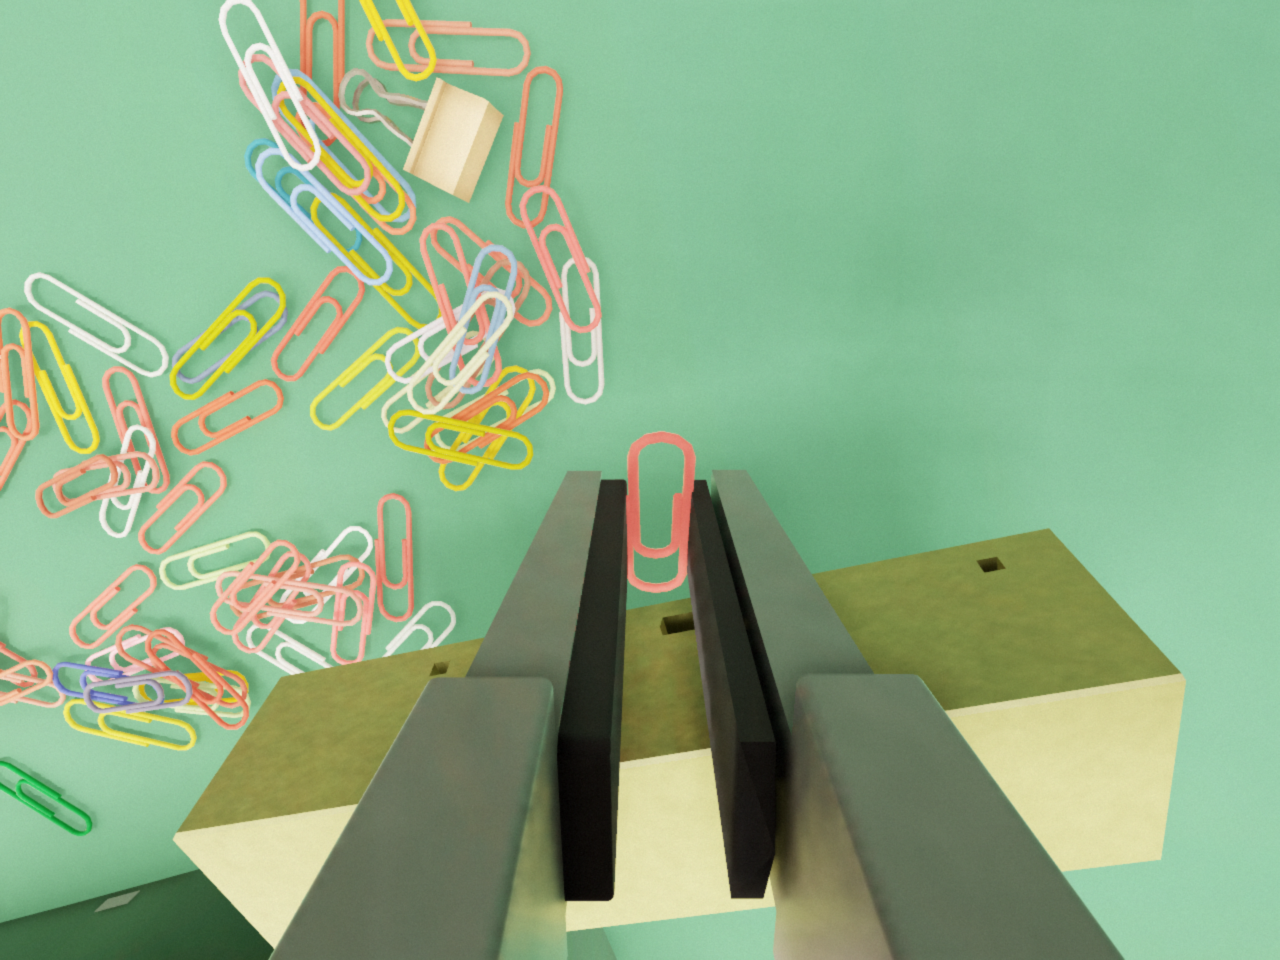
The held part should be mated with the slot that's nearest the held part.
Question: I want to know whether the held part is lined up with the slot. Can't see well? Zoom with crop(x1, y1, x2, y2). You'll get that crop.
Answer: crop(490, 370, 800, 680)
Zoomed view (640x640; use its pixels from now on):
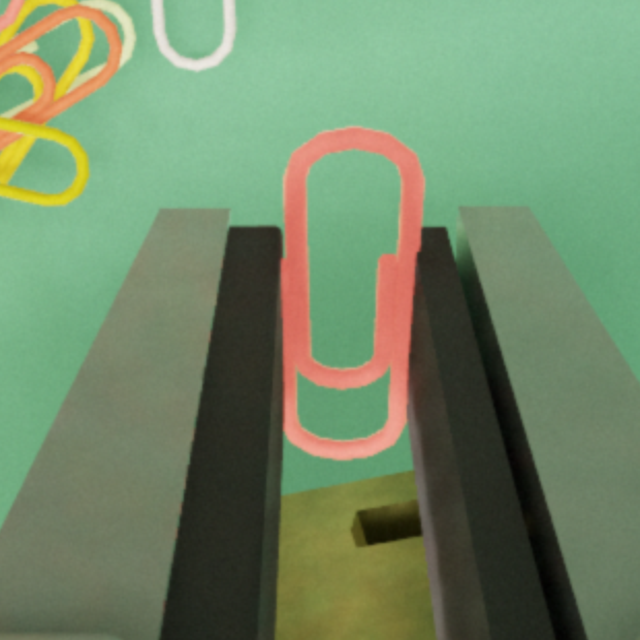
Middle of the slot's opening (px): [430, 515]
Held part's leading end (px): [342, 456]
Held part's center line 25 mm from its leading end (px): [345, 167]
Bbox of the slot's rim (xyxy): [350, 484, 511, 546]
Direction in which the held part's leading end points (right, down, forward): [0.01, 0.70, 0.71]
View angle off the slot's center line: 51 degrees
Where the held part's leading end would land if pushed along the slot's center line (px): [365, 527]
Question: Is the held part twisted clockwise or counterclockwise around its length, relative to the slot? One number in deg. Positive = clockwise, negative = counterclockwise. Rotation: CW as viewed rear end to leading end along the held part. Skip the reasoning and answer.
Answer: 2
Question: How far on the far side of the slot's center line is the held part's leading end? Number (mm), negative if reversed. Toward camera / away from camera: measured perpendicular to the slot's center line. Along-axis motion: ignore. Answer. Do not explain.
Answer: 1
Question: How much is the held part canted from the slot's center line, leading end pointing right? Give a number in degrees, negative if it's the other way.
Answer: -11
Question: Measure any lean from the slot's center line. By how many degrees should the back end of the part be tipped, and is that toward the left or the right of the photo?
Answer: 11°, toward the left.
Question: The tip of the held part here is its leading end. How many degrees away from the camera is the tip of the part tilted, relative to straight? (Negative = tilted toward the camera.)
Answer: 19°
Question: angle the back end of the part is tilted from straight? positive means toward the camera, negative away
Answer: +19°
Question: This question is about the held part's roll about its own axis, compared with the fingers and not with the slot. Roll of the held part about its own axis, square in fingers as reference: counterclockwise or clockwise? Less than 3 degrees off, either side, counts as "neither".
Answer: neither
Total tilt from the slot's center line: 22 degrees
